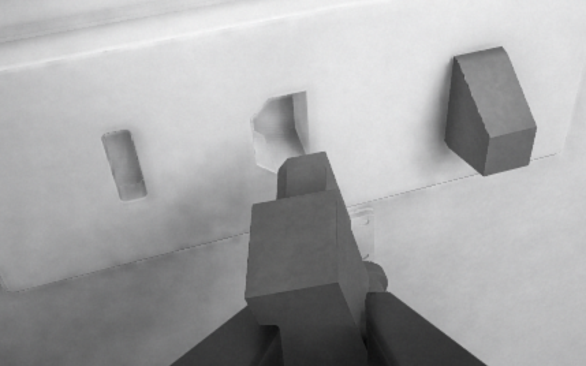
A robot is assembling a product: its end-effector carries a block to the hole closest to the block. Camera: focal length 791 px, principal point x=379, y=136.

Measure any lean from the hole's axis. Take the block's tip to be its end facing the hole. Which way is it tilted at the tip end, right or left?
right
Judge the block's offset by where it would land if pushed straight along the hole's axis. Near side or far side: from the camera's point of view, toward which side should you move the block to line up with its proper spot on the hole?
Far side
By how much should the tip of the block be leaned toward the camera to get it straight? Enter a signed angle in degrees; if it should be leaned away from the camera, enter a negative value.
4°
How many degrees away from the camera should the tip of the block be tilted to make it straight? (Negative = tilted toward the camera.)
-4°
